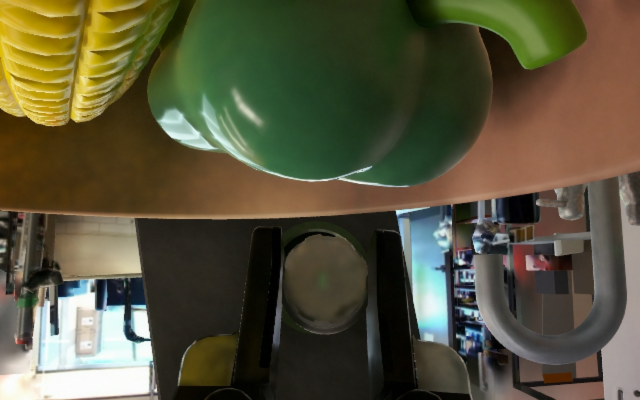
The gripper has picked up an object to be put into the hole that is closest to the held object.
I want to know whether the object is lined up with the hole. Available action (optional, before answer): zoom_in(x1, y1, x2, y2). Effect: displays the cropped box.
zoom_in(200, 190, 400, 390)
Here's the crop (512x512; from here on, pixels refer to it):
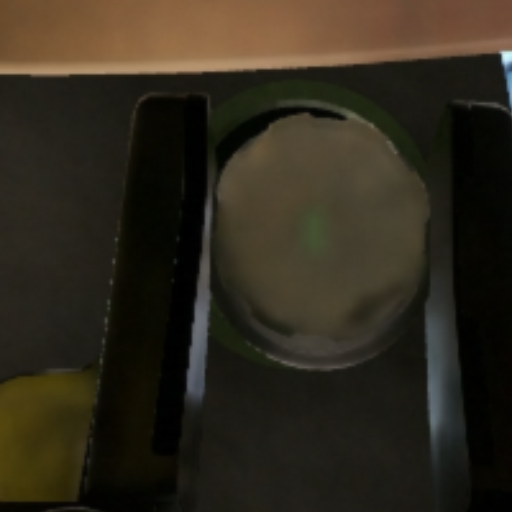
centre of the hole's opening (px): (300,223)
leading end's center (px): (319,245)
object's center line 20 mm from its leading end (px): (319,233)
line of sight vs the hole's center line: 2°
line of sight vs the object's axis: 3°

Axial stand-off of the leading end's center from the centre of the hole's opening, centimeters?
Hard to tell from nearly end-on: probably 0.1 to 1.6 cm. A look from the side would help.
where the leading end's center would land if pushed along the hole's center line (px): (318,240)

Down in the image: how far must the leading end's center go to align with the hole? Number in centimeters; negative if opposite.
-0.2

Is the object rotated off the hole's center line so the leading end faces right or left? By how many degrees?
right, 1°

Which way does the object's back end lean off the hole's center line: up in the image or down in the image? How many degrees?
up, 6°

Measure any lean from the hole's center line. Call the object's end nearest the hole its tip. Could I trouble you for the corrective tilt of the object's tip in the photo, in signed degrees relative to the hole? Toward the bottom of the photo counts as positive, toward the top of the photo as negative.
-6°

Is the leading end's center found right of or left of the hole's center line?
right

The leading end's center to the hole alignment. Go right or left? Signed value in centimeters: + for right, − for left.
-0.2
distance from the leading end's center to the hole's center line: 0.3 cm
